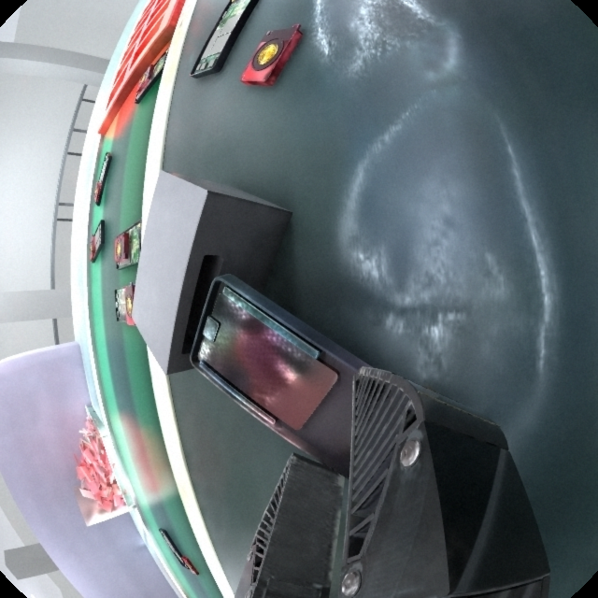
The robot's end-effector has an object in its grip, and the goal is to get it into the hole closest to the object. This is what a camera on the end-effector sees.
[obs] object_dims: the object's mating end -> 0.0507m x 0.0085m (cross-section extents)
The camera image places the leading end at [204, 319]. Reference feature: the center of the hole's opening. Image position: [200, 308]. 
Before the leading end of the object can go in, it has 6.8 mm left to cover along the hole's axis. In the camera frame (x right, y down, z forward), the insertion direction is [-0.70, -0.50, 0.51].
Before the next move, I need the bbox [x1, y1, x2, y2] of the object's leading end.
[188, 273, 225, 359]

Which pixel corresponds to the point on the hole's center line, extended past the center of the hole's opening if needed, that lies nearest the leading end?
[207, 316]

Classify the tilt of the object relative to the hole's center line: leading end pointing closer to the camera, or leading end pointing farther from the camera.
closer

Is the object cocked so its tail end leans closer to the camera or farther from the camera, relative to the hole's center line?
farther

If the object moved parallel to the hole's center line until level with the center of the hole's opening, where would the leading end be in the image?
[197, 311]

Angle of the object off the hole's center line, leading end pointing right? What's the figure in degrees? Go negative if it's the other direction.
-8

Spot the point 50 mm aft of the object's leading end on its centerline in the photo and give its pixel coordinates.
[295, 388]
